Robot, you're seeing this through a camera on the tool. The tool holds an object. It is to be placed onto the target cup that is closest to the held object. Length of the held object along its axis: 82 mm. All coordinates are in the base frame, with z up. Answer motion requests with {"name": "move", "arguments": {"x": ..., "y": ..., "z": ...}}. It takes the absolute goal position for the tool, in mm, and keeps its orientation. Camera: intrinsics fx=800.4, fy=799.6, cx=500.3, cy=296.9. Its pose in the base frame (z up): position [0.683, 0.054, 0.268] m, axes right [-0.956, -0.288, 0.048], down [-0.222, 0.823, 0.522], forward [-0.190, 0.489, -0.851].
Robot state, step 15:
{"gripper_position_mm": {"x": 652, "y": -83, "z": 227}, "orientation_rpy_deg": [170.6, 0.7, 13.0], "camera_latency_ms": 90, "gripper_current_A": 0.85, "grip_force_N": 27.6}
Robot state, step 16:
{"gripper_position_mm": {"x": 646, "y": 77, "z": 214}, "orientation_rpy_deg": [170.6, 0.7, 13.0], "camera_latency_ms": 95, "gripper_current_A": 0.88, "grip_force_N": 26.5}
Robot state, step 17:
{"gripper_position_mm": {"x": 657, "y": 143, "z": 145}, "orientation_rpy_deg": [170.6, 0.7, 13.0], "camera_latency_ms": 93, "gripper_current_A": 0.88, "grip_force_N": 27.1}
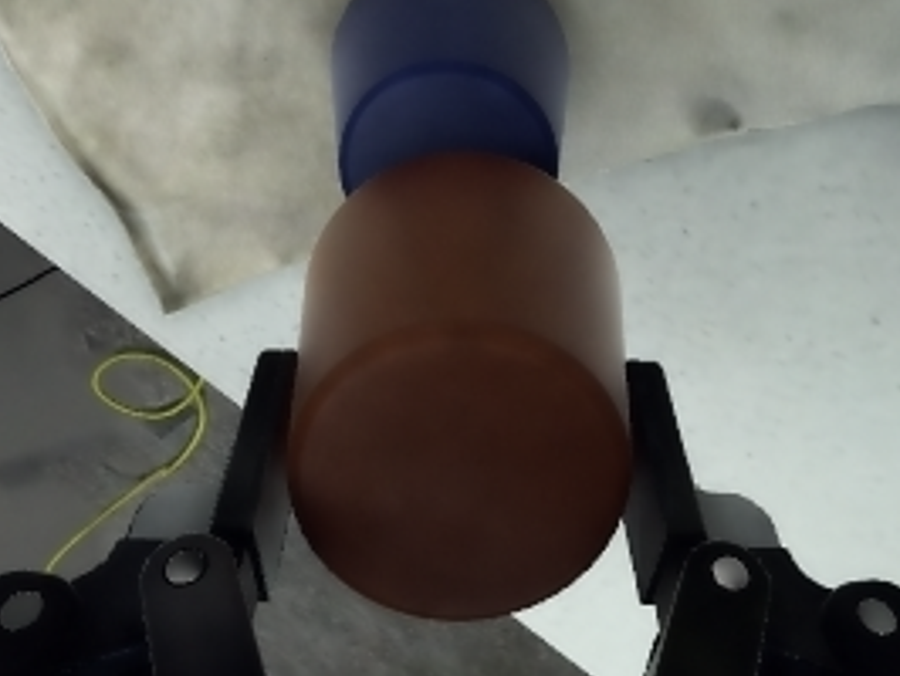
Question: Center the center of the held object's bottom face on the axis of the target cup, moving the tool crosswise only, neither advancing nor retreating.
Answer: {"name": "move", "arguments": {"x": 668, "y": 114, "z": 145}}
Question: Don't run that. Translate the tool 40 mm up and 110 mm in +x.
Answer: {"name": "move", "arguments": {"x": 767, "y": 143, "z": 185}}
